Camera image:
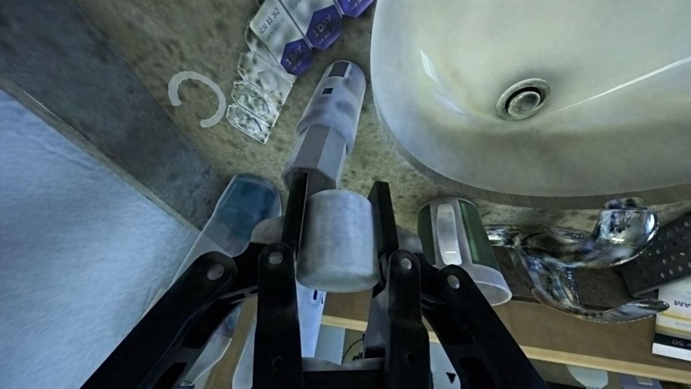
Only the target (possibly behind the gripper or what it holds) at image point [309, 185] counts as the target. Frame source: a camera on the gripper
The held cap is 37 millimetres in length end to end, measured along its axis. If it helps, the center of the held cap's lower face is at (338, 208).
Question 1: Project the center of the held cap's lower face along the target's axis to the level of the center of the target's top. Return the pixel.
(340, 196)
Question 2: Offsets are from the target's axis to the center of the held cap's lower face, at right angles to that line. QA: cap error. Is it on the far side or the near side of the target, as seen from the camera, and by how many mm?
Far side, 2.1 mm
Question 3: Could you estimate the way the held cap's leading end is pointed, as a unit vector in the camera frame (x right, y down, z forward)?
[0.00, -0.79, 0.61]
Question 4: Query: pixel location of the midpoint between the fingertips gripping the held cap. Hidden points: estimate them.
(339, 187)
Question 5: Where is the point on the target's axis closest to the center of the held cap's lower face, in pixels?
(305, 197)
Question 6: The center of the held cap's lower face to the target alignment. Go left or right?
Left
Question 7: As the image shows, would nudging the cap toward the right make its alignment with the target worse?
Yes
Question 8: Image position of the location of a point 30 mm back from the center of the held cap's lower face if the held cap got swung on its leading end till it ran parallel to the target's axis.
(325, 266)
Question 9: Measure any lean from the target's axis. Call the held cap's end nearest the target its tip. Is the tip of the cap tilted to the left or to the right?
The tip is tilted to the left.
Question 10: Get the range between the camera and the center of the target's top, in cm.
11.3 cm
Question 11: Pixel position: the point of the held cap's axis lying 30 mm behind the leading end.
(336, 267)
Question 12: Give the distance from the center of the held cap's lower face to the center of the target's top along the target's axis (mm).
7.7 mm
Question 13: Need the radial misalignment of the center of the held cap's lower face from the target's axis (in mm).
17.4 mm
